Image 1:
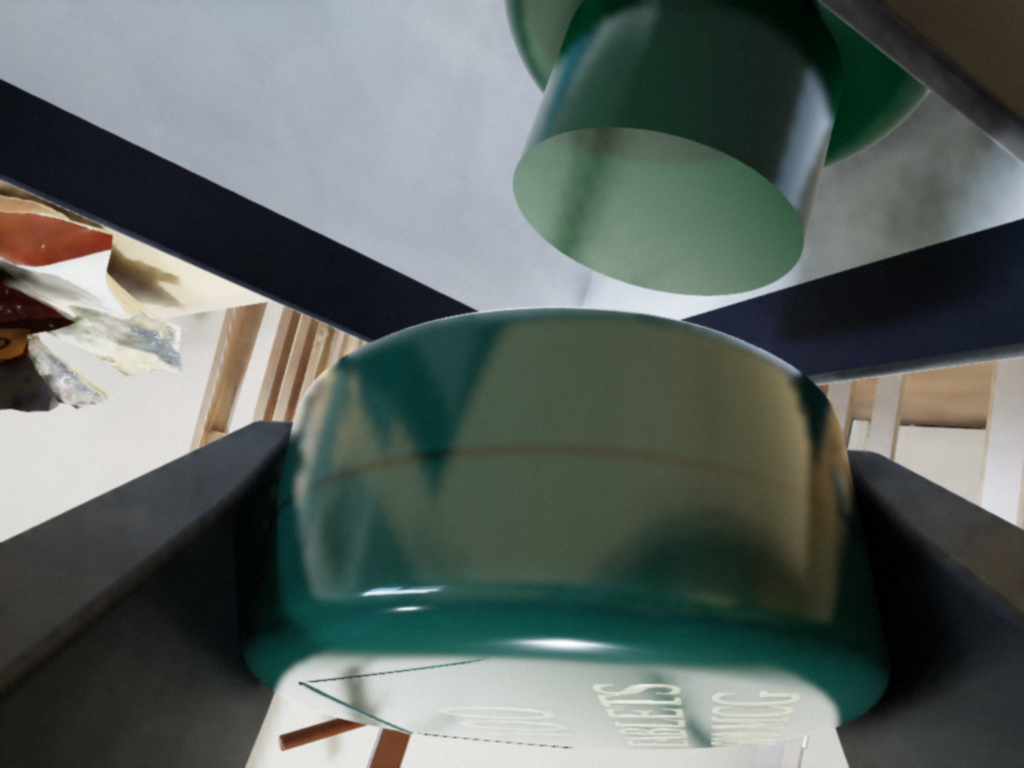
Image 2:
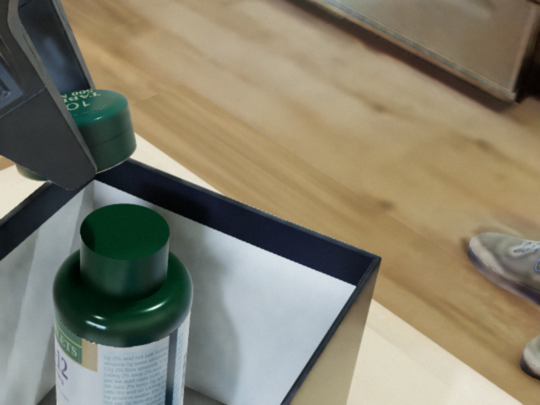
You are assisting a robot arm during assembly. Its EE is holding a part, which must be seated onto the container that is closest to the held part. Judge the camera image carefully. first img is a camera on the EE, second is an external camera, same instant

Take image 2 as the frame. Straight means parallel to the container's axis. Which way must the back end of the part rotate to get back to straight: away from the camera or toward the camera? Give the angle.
Toward the camera, 17°
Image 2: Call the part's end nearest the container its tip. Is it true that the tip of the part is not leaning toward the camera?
No
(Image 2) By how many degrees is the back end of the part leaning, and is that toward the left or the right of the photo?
13°, toward the left.
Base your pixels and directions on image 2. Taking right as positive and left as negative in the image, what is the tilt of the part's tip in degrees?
13°
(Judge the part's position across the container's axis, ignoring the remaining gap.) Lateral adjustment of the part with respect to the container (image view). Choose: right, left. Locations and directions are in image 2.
Right
